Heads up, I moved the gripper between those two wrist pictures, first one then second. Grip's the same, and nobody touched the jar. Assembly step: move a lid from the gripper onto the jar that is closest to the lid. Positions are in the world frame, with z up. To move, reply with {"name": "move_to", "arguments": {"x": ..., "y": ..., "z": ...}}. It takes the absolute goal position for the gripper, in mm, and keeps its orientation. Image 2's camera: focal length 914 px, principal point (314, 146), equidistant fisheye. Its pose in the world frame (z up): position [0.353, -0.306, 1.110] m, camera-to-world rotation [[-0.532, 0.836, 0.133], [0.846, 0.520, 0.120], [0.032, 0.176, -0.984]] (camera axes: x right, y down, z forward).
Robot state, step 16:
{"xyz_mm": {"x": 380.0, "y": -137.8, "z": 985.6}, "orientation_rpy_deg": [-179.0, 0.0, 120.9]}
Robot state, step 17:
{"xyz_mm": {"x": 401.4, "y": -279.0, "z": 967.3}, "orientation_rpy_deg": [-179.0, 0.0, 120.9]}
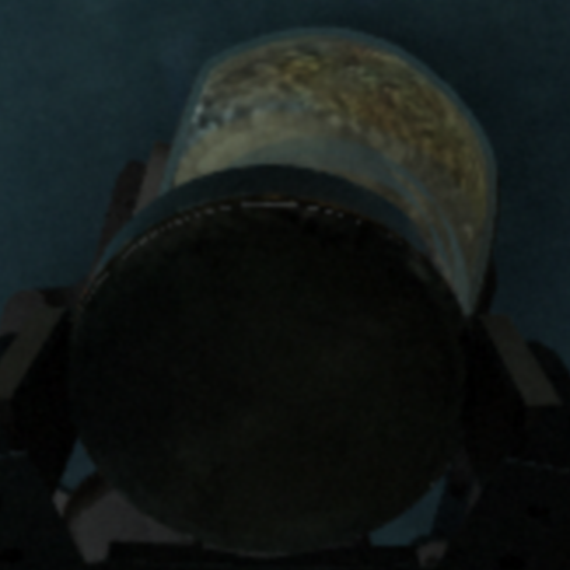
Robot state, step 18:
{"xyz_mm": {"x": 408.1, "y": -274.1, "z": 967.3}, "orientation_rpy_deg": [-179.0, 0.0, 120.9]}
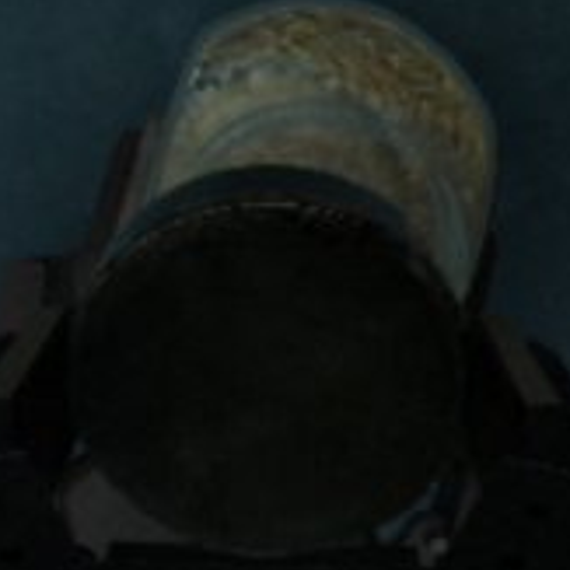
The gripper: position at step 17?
{"x": 401.4, "y": -279.0, "z": 967.3}
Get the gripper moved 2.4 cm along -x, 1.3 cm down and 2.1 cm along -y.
{"name": "move_to", "arguments": {"x": 384.1, "y": -295.1, "z": 954.3}}
